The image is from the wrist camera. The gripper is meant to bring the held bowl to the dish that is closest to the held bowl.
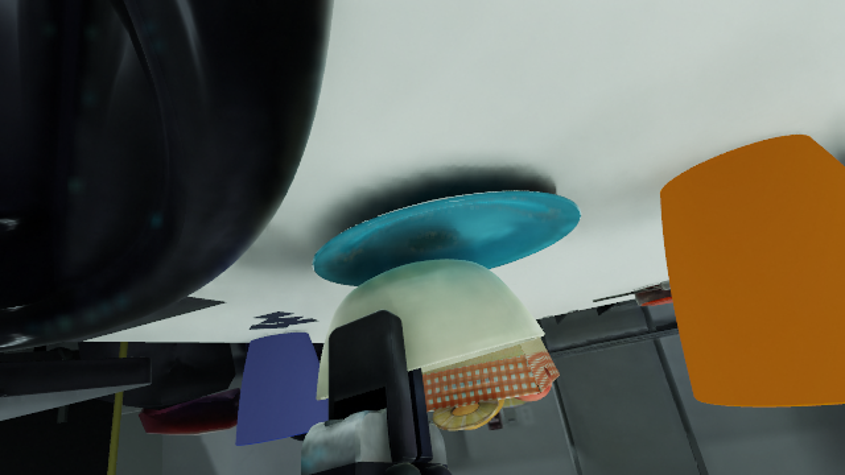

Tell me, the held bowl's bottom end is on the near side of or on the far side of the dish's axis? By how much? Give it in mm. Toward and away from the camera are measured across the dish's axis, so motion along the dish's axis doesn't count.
Far side, 5.5 mm

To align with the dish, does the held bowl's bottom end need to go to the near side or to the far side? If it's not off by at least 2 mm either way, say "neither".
Near side

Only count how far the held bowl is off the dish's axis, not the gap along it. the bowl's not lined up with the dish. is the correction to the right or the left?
to the right

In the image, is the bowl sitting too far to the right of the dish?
No

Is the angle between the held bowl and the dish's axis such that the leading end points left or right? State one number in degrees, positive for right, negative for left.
-5

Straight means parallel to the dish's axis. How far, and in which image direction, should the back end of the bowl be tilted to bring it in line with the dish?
5° to the left

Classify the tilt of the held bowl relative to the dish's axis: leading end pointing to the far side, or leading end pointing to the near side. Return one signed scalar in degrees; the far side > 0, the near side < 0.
1

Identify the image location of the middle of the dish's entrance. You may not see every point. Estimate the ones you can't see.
x=448, y=252

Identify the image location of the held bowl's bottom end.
x=408, y=274

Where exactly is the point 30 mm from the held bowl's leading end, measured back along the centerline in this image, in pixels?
x=428, y=351

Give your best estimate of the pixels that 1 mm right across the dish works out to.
2.6

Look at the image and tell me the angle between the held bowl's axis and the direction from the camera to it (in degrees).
76°

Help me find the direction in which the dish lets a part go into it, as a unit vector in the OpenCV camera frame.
[-0.18, -0.93, 0.31]

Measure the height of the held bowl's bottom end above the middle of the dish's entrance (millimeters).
4.1 mm

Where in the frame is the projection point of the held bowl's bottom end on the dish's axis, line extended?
x=450, y=262

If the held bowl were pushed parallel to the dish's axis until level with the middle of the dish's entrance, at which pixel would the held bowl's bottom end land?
x=406, y=264
